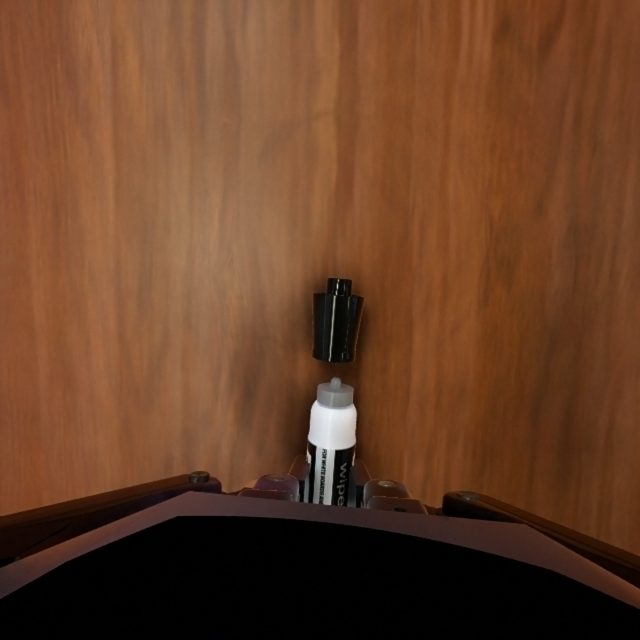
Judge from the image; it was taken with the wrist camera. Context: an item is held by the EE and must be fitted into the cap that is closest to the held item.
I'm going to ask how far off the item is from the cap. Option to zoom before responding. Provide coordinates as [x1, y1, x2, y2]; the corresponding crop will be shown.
[260, 330, 440, 510]
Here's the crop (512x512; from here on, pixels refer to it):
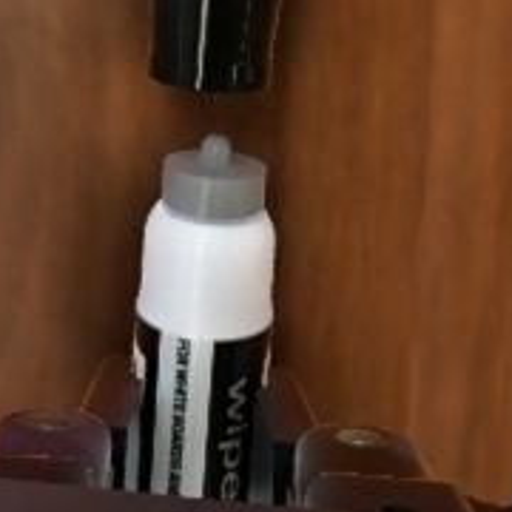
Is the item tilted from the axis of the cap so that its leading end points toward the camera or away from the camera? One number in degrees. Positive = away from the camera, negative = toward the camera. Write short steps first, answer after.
Leading end at [217, 135]
30 mm back along its center line: [200, 361]
If it were straight, that would be at [197, 361]
The difference has a component of 0.0 px toward the camera
At about 3.71 px/mm, that's 0.0 / 3.71 = 0.0 mm
Its tail end leans asin(0.0 / 30) = 0° that way
=> 0
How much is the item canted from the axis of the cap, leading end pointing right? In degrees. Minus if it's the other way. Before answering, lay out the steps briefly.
Leading end at [217, 135]
30 mm back along its center line: [200, 361]
If it were straight, that would be at [197, 361]
The difference has a component of 3.5 px right
At about 7.74 px/mm, that's 3.5 / 7.74 = 0.5 mm
Its tail end leans asin(0.5 / 30) = 1° that way, so its leading end points left
=> -1
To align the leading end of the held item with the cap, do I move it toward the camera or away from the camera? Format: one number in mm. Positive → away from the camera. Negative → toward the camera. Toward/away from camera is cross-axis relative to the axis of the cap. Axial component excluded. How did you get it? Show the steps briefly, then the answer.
Leading end at [217, 135], cap at [207, 79]
Gap along the axis ≈ 6.9 mm
Pushed straight in, it lands at [221, 81]
Its miss has a component of 0.6 px toward the camera
Scale that way ≈ 1.63 px/mm
Offset = 0.6 / 1.63 = 0.4 mm
=> 0.4
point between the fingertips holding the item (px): [192, 444]
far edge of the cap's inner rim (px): [209, 68]
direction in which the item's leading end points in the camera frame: [0.07, -0.99, -0.10]
